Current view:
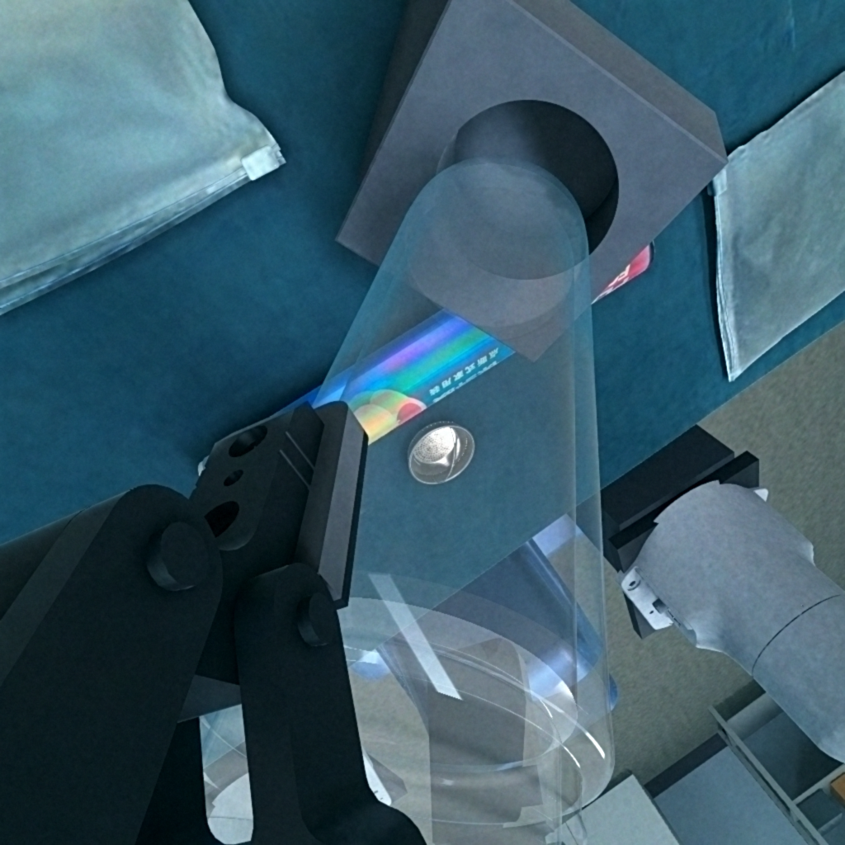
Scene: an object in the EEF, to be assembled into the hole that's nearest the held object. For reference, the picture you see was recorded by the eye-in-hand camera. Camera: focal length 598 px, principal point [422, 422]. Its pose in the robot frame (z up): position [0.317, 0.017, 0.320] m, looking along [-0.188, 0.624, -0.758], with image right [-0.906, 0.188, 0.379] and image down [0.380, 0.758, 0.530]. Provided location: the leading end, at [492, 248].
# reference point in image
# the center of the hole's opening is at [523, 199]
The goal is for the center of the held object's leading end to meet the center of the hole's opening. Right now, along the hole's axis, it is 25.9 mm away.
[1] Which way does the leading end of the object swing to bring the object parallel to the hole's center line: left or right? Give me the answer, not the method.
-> Right
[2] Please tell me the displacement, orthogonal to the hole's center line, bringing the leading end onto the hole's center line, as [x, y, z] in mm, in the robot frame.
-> [-6.3, -6.4, 5.3]
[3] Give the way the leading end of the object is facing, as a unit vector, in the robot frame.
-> [-0.55, -0.01, -0.83]
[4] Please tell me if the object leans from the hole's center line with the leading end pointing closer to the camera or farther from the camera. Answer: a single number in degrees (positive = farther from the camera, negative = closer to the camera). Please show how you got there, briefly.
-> Leading end at [492, 248]
50 mm back along its center line: [477, 322]
If it were straight, that would be at [466, 328]
The difference has a component of 8.3 px closer to the camera
At about 2.66 px/mm, that's 8.3 / 2.66 = 3.1 mm
Its back end leans asin(3.1 / 50) = 4° that way, so its leading end points farther from the camera
=> 4
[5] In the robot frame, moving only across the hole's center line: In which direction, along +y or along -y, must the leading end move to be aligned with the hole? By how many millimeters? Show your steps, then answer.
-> Move right ≈ 5.1 mm, along [-0.74, 0.38, 0.55]
Move farther from the camera ≈ -9.0 mm, along [0.28, 0.92, -0.27]
y: 5.1 × 0.38 + -9.0 × 0.92 = -6.3 mm
=> -y, 6.3 mm
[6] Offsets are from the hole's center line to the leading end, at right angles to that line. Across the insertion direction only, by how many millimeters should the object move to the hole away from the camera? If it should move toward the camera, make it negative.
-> -9.0 mm
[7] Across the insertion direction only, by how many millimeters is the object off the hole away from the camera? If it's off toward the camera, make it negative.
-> +9.0 mm
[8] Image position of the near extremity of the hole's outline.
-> [554, 103]
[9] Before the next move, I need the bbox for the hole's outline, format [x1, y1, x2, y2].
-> [434, 100, 618, 279]
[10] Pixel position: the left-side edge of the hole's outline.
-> [436, 173]
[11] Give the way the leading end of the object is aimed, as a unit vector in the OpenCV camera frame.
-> [0.18, -0.66, 0.73]
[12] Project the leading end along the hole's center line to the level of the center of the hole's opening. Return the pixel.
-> [503, 216]
